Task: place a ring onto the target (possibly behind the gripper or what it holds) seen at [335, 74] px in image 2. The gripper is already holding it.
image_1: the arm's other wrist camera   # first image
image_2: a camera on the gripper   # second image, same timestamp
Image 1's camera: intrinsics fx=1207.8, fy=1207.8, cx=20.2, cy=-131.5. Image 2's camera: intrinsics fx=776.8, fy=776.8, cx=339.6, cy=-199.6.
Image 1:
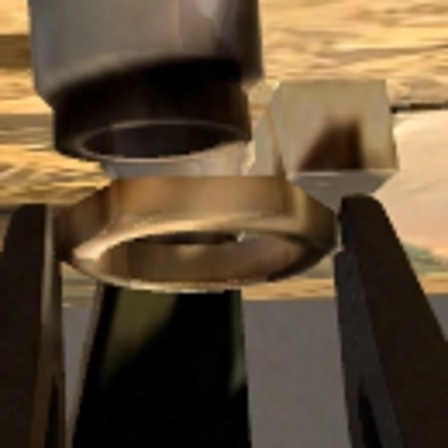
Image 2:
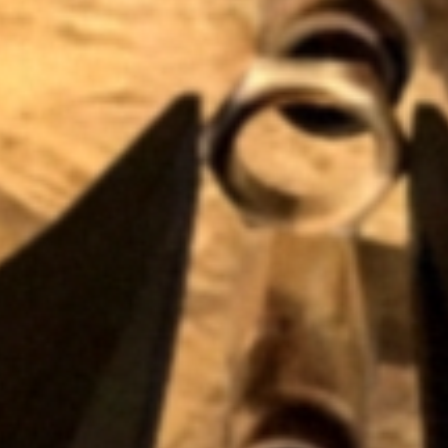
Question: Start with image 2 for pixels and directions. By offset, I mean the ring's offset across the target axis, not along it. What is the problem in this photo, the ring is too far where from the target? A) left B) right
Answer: A

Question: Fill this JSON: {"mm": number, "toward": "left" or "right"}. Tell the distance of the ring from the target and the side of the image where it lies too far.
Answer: {"mm": 3.5, "toward": "left"}

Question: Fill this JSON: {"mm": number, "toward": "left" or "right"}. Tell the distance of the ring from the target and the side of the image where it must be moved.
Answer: {"mm": 3.5, "toward": "right"}

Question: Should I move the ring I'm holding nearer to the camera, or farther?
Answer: I should move it nearer.

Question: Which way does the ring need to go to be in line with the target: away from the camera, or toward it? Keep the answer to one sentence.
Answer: It needs to go toward the camera.

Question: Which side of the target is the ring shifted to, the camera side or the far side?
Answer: The far side, 4.7 mm.

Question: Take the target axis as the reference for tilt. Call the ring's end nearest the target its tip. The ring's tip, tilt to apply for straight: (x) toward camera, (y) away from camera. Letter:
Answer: y

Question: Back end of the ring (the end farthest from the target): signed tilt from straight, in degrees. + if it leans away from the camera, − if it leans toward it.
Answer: 7°
